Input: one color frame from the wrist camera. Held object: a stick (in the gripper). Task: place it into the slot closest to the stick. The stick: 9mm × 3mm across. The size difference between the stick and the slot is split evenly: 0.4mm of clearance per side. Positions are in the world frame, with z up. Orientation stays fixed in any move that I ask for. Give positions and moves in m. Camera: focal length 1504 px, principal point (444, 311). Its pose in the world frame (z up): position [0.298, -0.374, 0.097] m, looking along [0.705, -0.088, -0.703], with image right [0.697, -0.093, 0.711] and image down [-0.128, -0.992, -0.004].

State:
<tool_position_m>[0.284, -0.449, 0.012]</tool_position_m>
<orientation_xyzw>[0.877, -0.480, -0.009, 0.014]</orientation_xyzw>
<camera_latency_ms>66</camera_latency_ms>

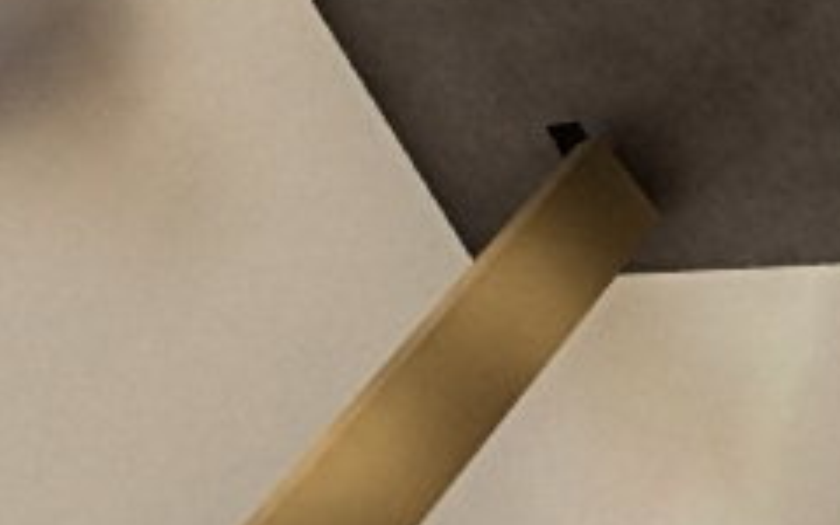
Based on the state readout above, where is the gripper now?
[0.284, -0.449, 0.012]
